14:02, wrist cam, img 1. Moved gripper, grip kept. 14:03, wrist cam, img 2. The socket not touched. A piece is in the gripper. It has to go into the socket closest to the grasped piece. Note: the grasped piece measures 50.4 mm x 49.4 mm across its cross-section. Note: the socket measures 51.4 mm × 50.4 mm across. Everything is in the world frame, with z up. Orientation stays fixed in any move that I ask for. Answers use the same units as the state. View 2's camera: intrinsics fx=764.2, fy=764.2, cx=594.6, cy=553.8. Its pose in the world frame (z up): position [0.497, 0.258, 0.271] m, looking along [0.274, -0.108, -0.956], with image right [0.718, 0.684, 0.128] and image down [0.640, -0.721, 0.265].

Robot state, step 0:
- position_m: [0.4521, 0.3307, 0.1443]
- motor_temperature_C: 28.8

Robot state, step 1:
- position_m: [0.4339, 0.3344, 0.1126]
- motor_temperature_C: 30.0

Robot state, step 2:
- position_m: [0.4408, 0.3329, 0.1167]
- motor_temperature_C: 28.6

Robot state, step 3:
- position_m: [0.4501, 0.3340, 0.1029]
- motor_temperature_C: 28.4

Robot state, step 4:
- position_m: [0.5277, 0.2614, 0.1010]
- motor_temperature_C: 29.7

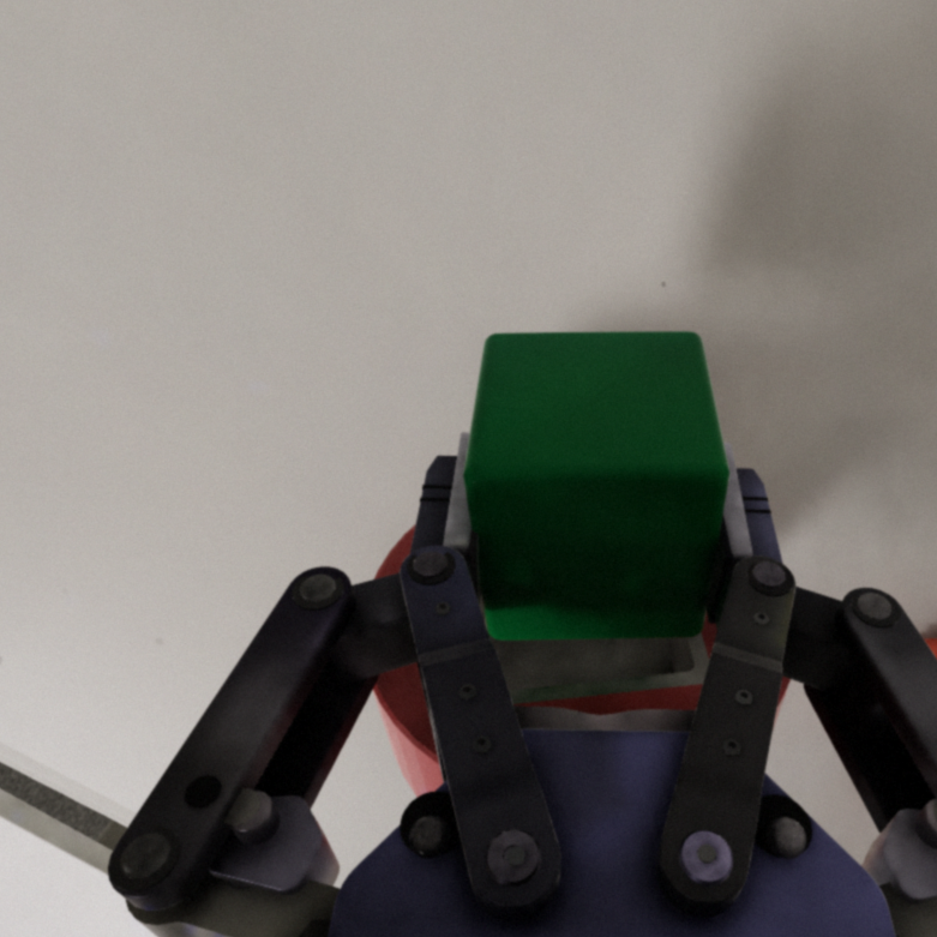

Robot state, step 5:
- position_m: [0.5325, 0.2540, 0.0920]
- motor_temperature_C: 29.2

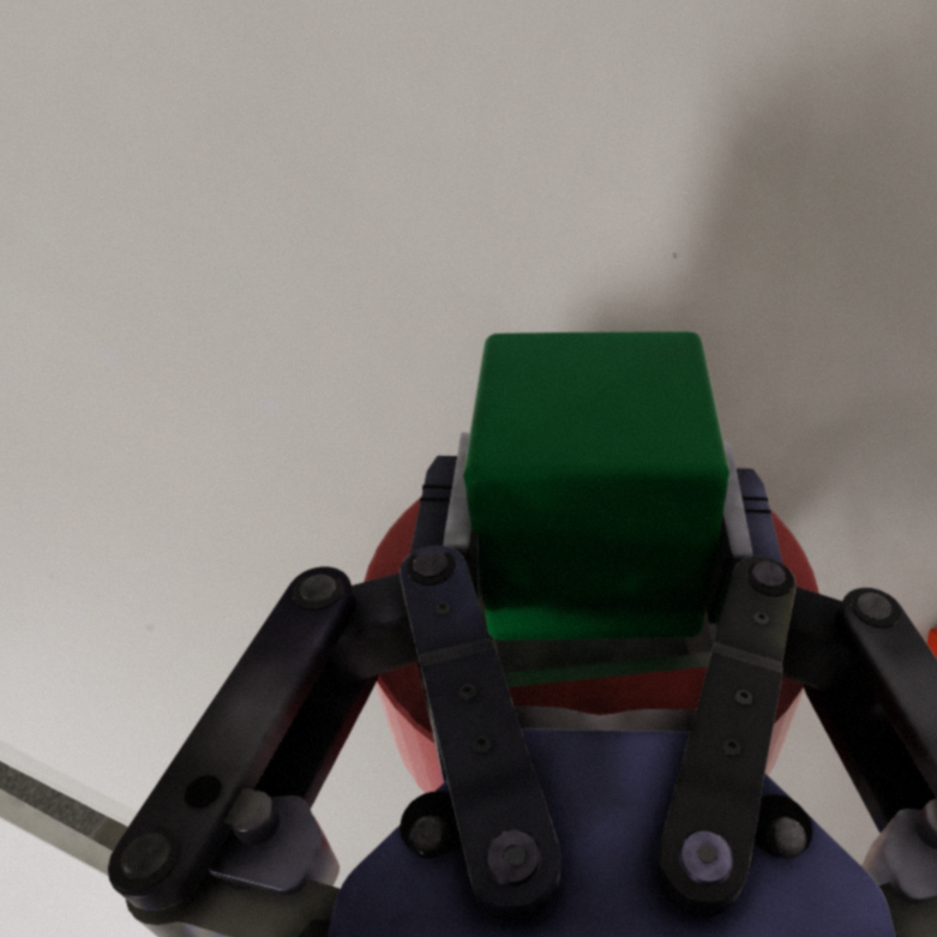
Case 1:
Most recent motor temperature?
29.2 C

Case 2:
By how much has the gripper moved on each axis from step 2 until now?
[0.0917, -0.0789, -0.0247]
